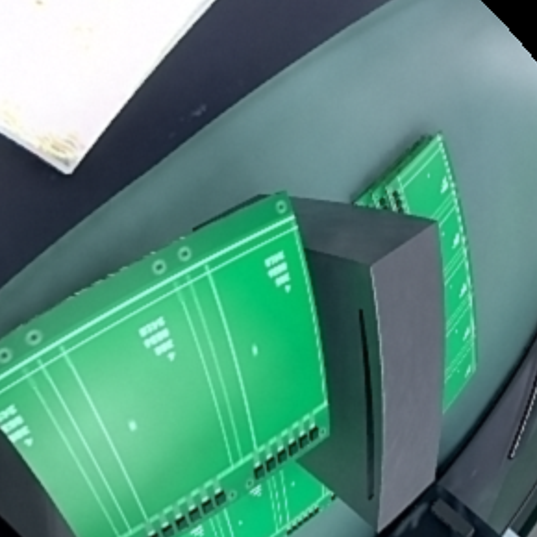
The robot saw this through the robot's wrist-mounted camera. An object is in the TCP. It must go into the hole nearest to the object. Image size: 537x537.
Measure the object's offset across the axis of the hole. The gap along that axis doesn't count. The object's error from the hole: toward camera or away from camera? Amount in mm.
Toward camera, 20.8 mm.

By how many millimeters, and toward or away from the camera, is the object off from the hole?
20.8 mm toward the camera.

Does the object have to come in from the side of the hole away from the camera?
No

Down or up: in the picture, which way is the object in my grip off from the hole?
up

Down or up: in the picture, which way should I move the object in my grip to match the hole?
down
